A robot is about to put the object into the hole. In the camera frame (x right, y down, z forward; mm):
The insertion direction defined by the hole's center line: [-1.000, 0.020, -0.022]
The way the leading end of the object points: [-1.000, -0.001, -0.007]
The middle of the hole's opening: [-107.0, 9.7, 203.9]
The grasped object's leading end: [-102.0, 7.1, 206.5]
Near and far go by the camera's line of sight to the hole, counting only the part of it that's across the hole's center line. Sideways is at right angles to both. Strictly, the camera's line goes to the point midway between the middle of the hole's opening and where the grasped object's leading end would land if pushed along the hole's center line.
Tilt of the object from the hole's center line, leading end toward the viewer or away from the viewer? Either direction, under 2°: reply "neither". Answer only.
neither

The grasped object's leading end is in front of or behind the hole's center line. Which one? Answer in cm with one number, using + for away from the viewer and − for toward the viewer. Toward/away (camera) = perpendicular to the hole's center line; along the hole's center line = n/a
0.24

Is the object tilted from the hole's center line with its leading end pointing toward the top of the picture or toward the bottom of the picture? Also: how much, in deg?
up, 1°

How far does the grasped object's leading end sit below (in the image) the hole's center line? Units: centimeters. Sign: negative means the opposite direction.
-0.26
